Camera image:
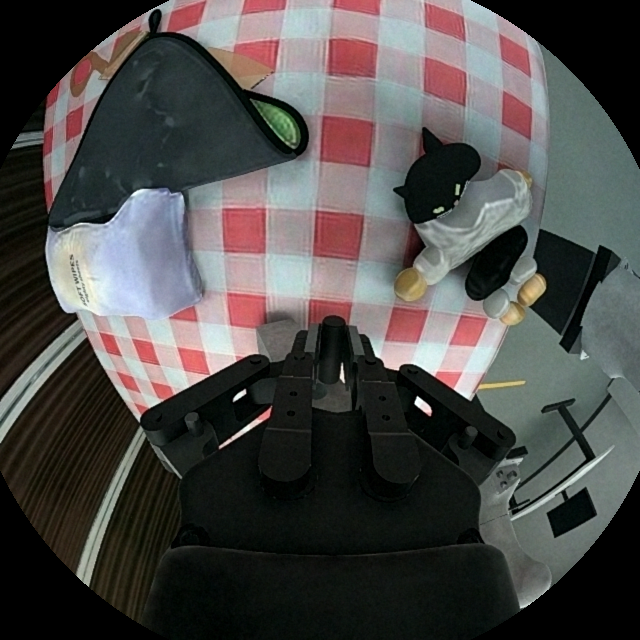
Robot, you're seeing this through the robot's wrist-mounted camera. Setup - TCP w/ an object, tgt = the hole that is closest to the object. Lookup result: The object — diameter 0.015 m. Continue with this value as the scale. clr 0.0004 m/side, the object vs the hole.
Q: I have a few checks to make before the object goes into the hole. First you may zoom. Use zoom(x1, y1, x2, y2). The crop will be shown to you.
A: zoom(260, 290, 380, 410)
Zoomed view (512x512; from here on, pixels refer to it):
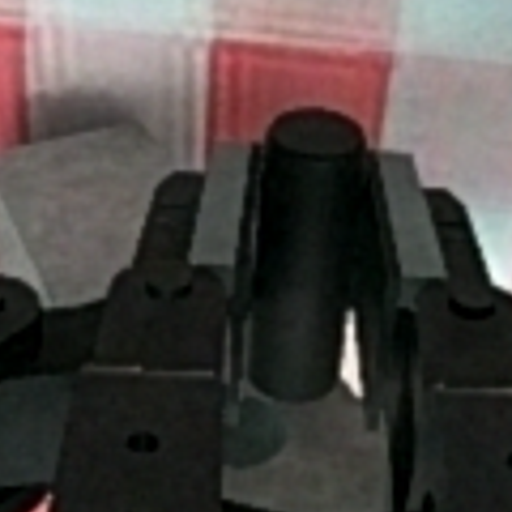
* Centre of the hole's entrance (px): (237, 430)
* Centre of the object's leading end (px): (292, 369)
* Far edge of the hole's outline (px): (241, 394)
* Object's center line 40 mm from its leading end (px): (315, 147)
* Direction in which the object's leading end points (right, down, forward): [-0.05, 0.86, 0.50]
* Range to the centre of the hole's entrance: 16.7 cm
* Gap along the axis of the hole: 11.2 mm
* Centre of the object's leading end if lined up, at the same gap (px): (240, 380)
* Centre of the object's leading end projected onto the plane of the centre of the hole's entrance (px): (288, 418)
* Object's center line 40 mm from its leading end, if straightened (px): (313, 150)
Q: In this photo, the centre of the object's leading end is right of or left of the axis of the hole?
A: Right
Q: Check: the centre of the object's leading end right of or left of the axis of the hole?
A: Right
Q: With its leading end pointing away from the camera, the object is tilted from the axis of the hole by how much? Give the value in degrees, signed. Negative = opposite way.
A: -1
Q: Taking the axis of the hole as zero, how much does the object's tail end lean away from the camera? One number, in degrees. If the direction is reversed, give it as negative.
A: 1
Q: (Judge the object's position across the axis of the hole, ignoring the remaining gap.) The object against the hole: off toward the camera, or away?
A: away
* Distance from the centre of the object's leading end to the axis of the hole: 8.5 mm
